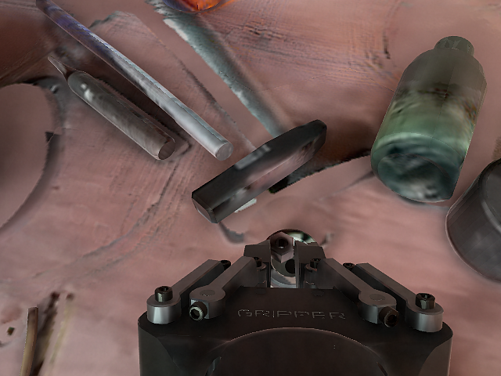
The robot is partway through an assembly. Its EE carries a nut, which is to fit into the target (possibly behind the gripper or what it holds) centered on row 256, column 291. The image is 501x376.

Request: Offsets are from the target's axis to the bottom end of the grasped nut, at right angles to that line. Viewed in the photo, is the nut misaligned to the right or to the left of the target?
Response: Left
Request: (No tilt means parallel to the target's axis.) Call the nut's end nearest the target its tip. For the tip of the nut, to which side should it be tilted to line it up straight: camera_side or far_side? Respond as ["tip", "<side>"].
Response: ["tip", "far_side"]
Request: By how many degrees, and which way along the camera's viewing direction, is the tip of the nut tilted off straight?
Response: 7.7° toward the camera
